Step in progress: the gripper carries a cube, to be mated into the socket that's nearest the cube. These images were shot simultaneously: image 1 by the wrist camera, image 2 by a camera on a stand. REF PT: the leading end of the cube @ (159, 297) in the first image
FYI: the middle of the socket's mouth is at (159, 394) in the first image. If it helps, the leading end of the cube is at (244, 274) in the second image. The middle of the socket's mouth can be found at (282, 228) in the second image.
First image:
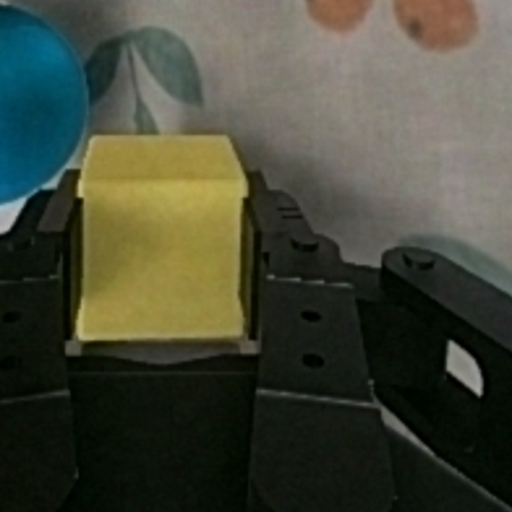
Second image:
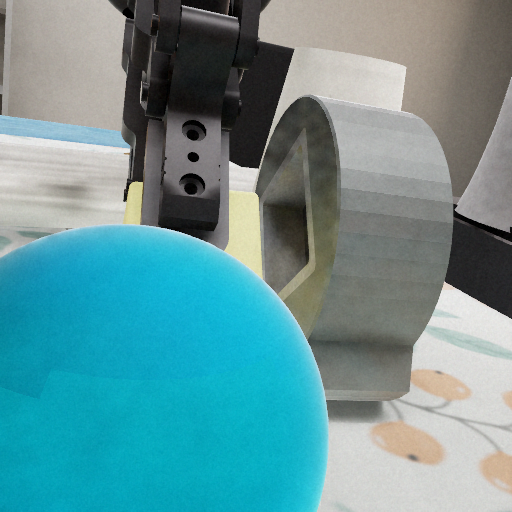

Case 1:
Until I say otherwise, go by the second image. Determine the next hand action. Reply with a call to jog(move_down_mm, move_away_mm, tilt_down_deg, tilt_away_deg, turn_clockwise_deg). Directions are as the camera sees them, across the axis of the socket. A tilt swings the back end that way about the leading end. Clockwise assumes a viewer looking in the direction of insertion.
jog(-15.1, 7.7, 0, 0, 2)
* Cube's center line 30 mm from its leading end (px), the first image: (161, 179)
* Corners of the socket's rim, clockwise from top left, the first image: (83, 341), (238, 341), (260, 462), (55, 464)
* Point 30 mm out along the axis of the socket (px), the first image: (162, 266)
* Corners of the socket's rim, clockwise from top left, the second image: (301, 142), (309, 261), (266, 305), (262, 204)
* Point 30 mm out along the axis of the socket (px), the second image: (188, 218)
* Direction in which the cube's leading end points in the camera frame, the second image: [0.96, 0.09, 0.28]
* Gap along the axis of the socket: 13.0 mm
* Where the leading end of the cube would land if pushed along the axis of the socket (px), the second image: (286, 278)
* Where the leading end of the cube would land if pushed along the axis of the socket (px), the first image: (158, 346)

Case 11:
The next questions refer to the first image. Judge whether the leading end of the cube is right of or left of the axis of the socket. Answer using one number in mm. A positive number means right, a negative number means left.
-0.6
